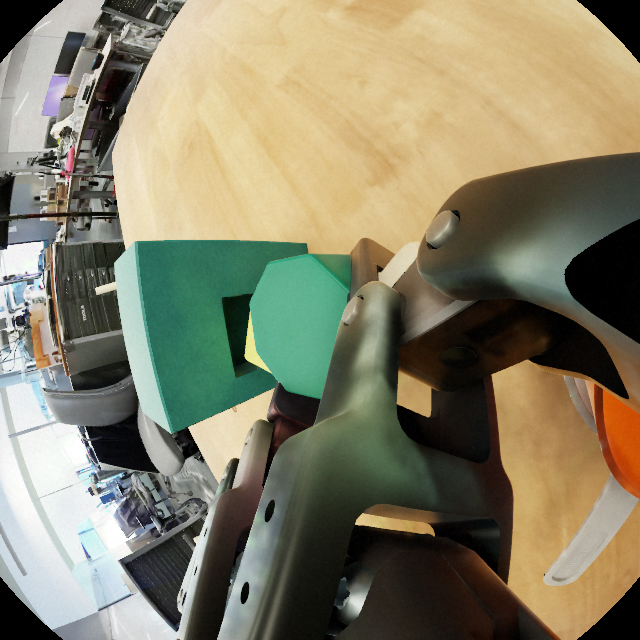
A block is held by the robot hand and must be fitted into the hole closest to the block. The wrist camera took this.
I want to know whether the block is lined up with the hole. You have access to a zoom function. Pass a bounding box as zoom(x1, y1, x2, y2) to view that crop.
zoom(40, 240, 330, 530)
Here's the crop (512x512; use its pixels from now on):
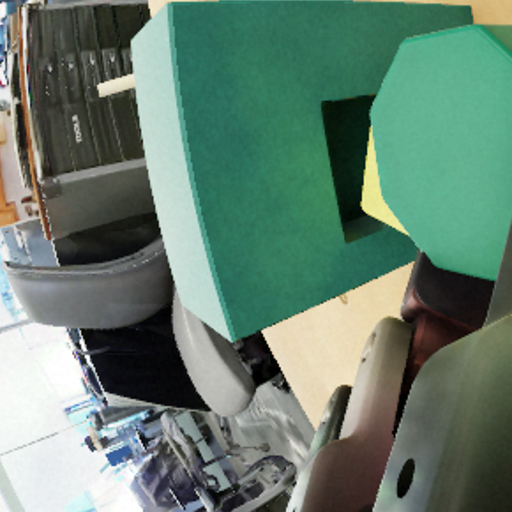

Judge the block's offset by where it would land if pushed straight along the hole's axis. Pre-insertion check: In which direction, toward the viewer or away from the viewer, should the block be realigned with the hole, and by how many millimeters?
Away from the viewer, 20 mm

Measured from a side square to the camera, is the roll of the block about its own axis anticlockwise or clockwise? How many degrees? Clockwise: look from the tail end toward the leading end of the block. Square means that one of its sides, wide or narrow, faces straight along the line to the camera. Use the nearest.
anticlockwise, 9°

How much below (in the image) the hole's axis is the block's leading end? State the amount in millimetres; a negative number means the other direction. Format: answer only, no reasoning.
-5
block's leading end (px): [447, 137]
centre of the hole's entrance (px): [386, 159]
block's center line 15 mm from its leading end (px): [508, 137]
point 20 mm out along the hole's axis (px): [436, 158]
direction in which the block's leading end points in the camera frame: [-0.78, 0.00, 0.63]
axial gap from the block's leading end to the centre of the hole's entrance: 43 mm
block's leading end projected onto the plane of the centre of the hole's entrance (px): [327, 145]
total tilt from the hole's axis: 3°
